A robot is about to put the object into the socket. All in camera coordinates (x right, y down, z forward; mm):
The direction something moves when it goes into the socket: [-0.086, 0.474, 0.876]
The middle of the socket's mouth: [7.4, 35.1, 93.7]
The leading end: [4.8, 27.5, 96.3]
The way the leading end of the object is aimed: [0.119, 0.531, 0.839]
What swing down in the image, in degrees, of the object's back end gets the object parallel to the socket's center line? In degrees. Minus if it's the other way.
4
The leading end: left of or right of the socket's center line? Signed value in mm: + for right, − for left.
-2.6
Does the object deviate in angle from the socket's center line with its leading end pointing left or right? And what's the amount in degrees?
Right, 12°
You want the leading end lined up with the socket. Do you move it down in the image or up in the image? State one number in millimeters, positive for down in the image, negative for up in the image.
7.9
